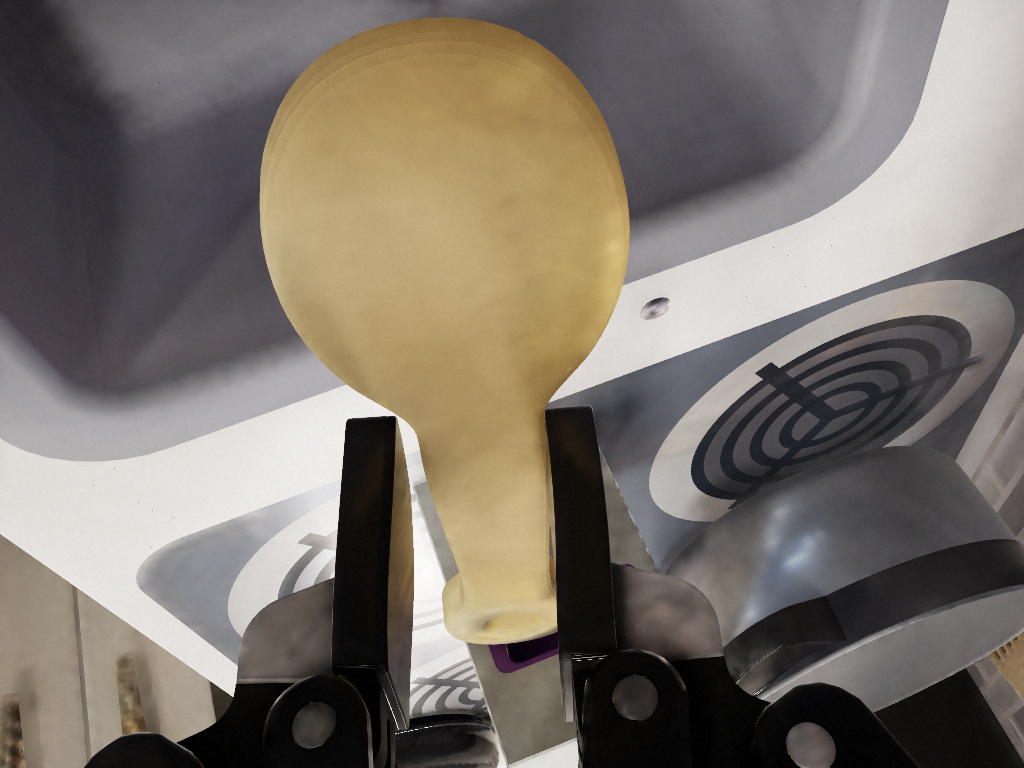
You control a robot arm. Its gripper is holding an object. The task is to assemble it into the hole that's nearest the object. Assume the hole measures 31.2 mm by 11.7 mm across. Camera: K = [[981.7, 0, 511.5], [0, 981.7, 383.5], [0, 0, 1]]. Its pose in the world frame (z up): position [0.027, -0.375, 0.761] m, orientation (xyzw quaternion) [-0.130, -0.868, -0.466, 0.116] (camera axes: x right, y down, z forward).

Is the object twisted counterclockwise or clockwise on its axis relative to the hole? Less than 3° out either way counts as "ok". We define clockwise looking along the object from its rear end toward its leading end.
clockwise
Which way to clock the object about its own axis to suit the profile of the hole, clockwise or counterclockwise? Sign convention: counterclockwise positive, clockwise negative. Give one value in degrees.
12
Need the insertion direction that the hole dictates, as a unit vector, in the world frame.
[0.00, 1.00, 0.00]
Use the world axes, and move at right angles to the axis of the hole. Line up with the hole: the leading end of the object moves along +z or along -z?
+z
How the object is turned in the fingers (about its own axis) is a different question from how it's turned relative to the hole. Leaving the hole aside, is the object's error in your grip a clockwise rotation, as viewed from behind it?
No
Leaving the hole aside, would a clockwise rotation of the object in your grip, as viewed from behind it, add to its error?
No
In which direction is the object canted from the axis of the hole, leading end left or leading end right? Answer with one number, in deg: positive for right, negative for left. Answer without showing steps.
-4
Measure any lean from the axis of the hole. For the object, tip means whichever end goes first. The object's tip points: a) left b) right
a
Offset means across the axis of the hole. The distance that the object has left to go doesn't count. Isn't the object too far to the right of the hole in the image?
No
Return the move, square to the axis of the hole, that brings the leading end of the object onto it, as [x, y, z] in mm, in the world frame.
[-11.8, 0.0, 2.1]
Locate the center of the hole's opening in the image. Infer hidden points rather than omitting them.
(567, 616)
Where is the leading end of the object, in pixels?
(515, 624)
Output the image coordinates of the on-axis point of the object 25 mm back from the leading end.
(508, 583)
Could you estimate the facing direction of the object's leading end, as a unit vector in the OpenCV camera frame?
[0.05, 0.54, 0.84]
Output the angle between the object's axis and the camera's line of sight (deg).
19
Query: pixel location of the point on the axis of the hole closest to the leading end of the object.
(566, 614)
